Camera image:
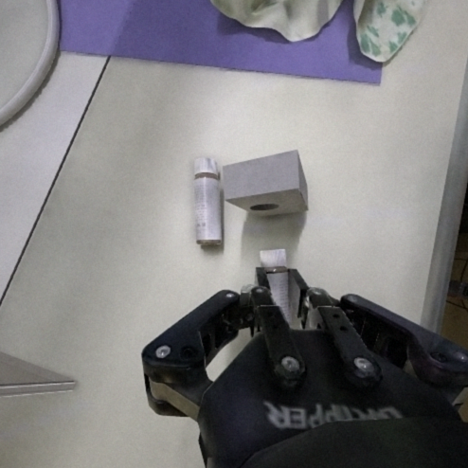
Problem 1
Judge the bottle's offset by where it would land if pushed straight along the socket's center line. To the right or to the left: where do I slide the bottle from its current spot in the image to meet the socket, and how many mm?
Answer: To the left, 4.8 mm
